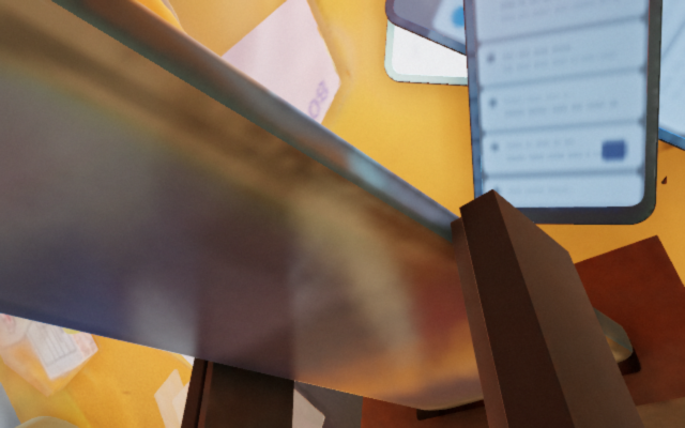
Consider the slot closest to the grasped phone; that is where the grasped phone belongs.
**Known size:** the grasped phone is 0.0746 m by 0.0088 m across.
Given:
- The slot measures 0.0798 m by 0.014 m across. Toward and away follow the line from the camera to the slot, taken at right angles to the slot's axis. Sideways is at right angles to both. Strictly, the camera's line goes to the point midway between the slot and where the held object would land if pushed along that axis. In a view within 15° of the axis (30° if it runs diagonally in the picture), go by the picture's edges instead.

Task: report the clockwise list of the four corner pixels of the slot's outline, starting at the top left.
(416,386), (627,331), (642,371), (416,421)
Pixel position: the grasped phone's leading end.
(522,376)
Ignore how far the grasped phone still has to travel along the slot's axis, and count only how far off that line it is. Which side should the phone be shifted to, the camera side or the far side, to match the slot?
The far side, 4.9 mm.
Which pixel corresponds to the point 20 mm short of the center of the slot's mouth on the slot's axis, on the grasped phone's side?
(485,353)
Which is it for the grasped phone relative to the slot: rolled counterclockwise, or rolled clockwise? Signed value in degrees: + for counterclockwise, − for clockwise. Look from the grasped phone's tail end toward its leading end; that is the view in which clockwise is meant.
0
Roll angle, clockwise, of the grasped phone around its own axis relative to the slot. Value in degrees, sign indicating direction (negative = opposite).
0
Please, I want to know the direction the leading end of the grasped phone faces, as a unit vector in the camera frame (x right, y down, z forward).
[0.71, 0.38, 0.59]
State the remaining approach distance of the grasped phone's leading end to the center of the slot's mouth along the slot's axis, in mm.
5.2 mm
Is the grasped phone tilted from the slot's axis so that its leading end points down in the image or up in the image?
Up
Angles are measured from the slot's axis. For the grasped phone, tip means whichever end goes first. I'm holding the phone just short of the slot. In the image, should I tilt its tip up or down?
Down
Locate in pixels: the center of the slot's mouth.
(512,380)
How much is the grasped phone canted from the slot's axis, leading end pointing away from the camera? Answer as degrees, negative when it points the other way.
9
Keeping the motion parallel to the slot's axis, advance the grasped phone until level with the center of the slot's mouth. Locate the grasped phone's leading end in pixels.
(528,382)
